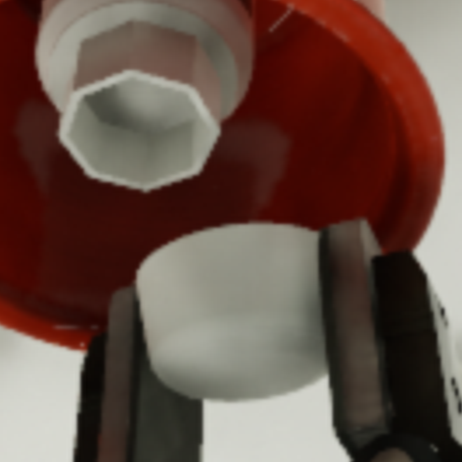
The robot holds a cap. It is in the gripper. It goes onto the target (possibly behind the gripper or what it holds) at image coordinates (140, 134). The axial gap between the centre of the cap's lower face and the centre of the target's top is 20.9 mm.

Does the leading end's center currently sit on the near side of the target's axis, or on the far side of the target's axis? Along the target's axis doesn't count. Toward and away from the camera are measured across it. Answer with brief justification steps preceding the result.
Leading end at (238, 274), target at (140, 134)
Gap along the axis ≈ 20.9 mm
Pushed straight on, it lands at (238, 178)
Its miss has a component of 41.1 px to the far side
Scale that way ≈ 4.36 px/mm
Offset = 41.1 / 4.36 = 9.4 mm
Final answer: Far side

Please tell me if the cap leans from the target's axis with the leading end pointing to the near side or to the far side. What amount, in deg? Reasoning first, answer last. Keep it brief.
If it were straight, the cap would be seen about 51° from end-on
It's seen about 64° from end-on
Its tail end leans 64 - 51 = 13° to the far side, so its leading end points to the near side
Final answer: 13 deg to the near side

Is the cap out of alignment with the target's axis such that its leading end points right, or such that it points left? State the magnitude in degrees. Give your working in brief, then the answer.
Leading end at (238, 274)
10 mm back along its center line: (244, 332)
If it were straight, that would be at (237, 326)
The difference has a component of 7.9 px right
At about 6.62 px/mm, that's 7.9 / 6.62 = 1.2 mm
Its tail end leans asin(1.2 / 10) = 7° that way, so its leading end points left
Final answer: 7 deg left

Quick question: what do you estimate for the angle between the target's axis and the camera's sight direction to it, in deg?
43

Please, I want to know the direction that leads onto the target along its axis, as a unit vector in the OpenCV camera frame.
[0.07, -0.81, 0.58]

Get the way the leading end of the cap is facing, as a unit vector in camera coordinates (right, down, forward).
[-0.06, -0.91, 0.40]

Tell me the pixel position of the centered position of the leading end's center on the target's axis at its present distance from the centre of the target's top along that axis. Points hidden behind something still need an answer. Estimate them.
(132, 231)

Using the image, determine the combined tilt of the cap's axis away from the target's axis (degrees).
14
